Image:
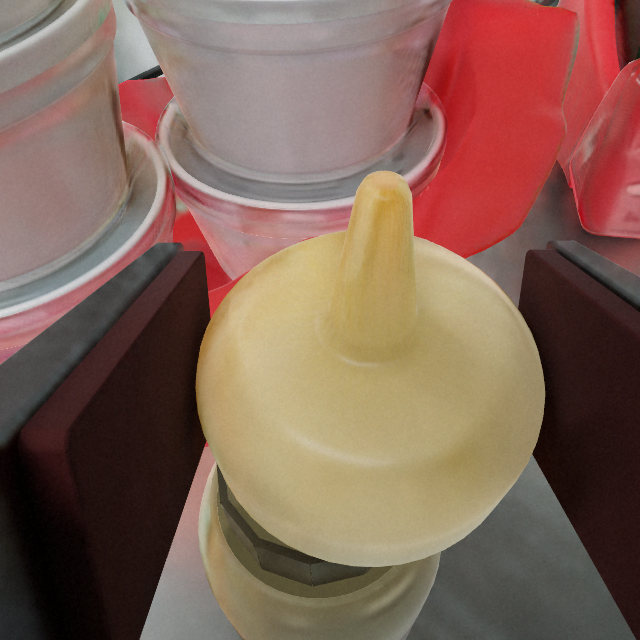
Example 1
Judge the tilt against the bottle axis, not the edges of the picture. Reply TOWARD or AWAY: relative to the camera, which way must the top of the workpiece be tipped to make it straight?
AWAY
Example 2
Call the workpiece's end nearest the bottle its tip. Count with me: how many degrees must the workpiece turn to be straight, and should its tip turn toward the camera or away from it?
5 degrees, toward the camera.
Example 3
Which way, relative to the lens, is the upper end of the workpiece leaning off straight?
Toward the lens
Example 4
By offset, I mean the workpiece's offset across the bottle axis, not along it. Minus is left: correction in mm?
-7.4 mm
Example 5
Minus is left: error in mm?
7.4 mm
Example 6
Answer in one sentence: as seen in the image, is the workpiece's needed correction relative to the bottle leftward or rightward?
Its needed correction is leftward.
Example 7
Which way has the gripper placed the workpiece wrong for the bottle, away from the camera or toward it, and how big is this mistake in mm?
Toward the camera, 4.0 mm.
